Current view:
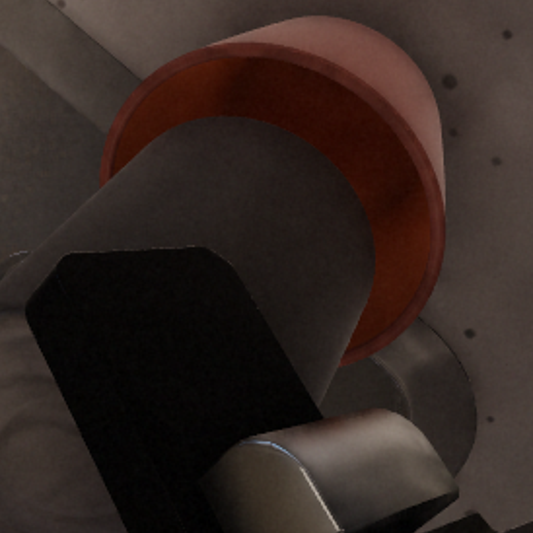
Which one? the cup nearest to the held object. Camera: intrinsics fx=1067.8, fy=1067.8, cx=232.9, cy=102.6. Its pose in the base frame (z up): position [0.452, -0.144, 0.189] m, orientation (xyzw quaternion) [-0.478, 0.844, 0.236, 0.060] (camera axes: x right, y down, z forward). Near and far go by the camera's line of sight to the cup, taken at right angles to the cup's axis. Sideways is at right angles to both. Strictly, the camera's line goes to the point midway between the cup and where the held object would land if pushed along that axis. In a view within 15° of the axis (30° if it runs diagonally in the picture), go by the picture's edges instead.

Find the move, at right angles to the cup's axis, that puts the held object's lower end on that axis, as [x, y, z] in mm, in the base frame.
[1.0, -3.0, 0.0]
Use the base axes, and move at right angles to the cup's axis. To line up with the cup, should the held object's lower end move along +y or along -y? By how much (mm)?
3.0 mm -y
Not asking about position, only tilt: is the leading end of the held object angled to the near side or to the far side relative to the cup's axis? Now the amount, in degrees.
0.0°
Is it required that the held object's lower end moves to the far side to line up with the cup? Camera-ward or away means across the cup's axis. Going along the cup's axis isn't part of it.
no
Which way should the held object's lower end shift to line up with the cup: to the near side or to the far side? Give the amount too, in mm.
3.2 mm to the near side
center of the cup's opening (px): (262, 217)
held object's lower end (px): (243, 240)
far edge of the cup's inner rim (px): (186, 326)
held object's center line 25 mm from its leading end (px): (184, 322)
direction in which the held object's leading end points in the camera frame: [0.33, -0.34, 0.88]
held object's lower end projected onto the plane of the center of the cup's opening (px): (251, 229)
